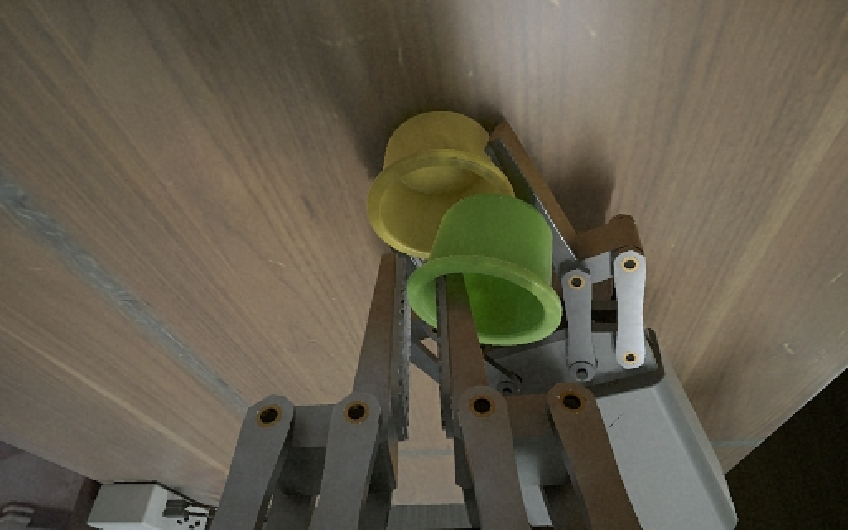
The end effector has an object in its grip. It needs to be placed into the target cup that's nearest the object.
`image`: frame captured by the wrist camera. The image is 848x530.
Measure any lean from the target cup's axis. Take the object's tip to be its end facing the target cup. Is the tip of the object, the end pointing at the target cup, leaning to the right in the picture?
Yes

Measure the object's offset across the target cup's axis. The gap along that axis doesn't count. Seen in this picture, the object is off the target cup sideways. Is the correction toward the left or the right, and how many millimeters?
Toward the left, 20 mm

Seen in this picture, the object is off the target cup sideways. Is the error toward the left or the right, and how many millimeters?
Toward the right, 20 mm

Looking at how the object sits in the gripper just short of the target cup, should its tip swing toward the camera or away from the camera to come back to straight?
Its tip should swing 3° away from the camera.

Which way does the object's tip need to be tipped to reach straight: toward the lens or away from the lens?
Away from the lens, by 3°.
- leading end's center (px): (496, 227)
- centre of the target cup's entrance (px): (440, 214)
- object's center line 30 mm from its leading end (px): (483, 298)
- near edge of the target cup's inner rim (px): (434, 167)
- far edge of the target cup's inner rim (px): (445, 253)
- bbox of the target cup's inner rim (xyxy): [380, 167, 502, 252]
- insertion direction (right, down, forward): [0.01, -0.79, 0.62]
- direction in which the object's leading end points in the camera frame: [0.23, -0.81, 0.54]
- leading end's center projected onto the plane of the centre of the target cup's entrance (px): (495, 213)
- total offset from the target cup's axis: 20 mm
